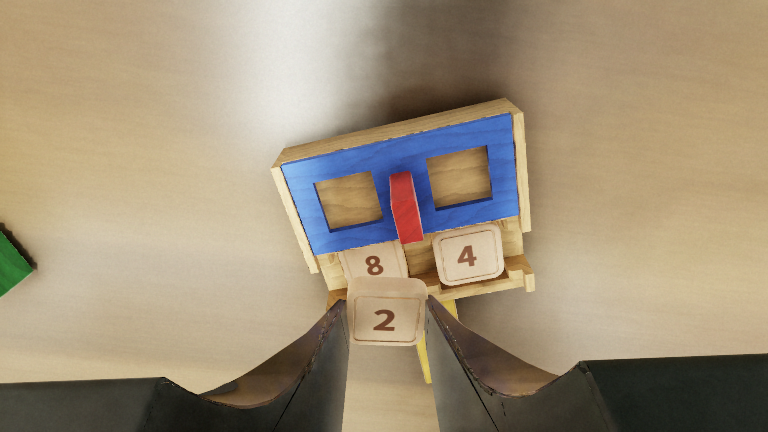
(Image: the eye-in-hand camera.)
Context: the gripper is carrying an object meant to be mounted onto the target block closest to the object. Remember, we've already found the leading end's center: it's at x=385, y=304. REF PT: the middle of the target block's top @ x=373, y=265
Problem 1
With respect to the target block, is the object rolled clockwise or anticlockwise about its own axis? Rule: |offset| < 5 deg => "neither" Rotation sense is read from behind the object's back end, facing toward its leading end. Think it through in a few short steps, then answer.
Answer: Across its leading end, its midline runs from x=347, y=303 to x=423, y=305
Matched to the target block, that would run from x=349, y=311 to x=423, y=297
So it's rolled about 17° clockwise
=> clockwise
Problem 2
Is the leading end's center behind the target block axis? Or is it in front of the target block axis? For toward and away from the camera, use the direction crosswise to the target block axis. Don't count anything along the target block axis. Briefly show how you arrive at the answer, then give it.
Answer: Leading end at x=385, y=304, target block at x=373, y=265
Gap along the axis ≈ 32.2 mm
Pushed straight on, it lands at x=385, y=255
Its miss has a component of 10.1 px toward the viewer
Scale that way ≈ 1.88 px/mm
Offset = 10.1 / 1.88 = 5.4 mm
=> in front
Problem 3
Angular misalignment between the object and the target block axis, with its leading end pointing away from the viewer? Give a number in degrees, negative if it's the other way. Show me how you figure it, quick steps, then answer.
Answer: If it were straight, the object would be seen about 41° from end-on
It's seen about 46° from end-on
Its back end leans 46 - 41 = 5° away from the viewer, so its leading end points toward the viewer
=> -5
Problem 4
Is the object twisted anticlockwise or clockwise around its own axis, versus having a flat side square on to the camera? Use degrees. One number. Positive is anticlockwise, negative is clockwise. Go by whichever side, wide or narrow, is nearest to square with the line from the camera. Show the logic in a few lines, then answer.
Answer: Across its leading end, its midline runs from x=347, y=303 to x=423, y=305
Square to the camera, that would run from x=347, y=305 to x=423, y=303
So it's rolled about 5° clockwise
=> -5
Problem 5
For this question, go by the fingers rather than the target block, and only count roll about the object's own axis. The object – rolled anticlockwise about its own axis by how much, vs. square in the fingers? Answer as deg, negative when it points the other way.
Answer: -6
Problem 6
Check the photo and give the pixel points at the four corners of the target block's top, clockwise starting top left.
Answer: x=333, y=245, x=397, y=232, x=411, y=284, x=351, y=295
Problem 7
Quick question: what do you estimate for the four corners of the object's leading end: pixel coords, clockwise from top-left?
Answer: x=348, y=274, x=428, y=277, x=419, y=331, x=346, y=329
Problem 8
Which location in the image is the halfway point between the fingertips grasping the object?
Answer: x=383, y=293
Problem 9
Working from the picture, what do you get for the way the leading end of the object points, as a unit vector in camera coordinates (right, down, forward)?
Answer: [-0.02, -0.56, 0.83]
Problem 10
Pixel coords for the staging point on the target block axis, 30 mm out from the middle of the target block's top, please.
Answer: x=372, y=311
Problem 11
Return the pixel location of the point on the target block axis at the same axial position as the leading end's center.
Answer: x=372, y=315
